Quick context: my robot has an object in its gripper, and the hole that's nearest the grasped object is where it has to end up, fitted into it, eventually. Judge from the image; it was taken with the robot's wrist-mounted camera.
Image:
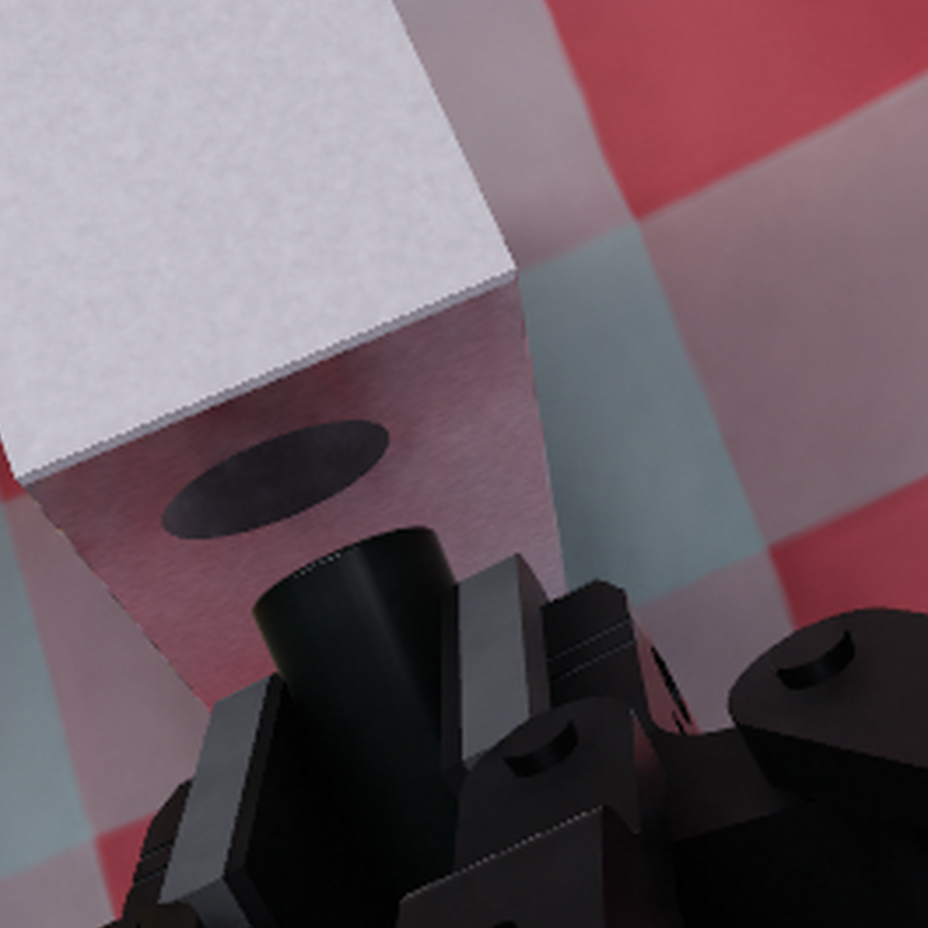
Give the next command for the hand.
Swing the object's back end 4.5° nearer to the camera, pivoting on its leading end. Move the object 2 mm to the left and 8 mm nearer to the camera. Then slide it straight in.
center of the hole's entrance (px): [276, 481]
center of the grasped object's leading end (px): [343, 569]
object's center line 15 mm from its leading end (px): [418, 743]
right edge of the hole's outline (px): [389, 434]
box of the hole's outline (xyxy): [162, 420, 389, 539]
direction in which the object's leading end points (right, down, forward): [-0.40, -0.85, 0.35]
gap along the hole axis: 6 mm
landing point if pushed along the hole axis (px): [315, 501]
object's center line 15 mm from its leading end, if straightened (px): [413, 742]
